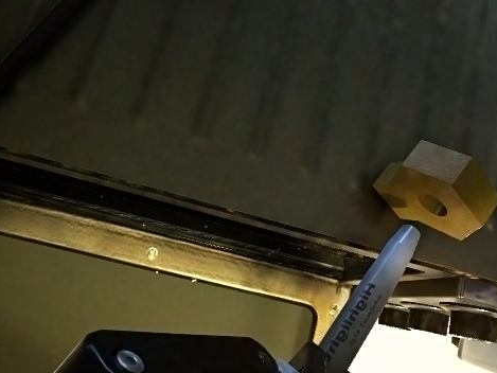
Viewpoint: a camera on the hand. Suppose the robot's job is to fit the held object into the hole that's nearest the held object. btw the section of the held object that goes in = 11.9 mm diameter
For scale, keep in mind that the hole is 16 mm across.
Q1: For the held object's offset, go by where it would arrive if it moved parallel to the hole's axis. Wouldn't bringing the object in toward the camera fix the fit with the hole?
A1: No

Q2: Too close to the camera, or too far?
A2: Too close.

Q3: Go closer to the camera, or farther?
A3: Farther.

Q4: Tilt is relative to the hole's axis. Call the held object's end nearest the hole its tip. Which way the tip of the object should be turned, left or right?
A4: It should be turned to the right.

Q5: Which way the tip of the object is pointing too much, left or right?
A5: It points too much to the left.

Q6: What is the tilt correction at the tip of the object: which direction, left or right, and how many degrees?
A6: Right, 4°

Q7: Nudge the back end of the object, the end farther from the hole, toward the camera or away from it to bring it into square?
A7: Away from it

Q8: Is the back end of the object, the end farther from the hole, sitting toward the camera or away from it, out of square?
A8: Toward the camera

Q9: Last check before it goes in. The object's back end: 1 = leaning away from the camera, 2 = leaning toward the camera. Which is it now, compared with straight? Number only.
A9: 2
